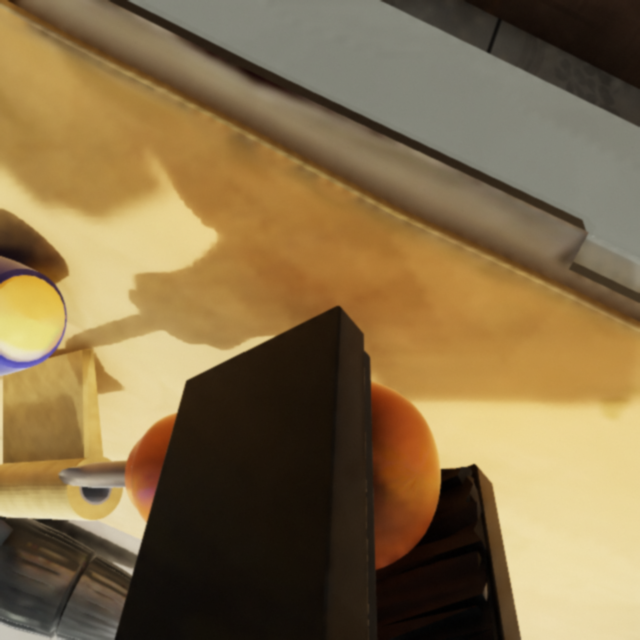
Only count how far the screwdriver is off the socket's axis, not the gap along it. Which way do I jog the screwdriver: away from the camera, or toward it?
away

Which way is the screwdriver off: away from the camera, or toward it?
toward

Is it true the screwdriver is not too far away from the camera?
Yes

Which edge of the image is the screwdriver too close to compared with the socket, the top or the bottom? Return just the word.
top

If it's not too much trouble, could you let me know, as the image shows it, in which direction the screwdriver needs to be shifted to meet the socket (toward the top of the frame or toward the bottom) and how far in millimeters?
Toward the bottom of the frame, 3 mm
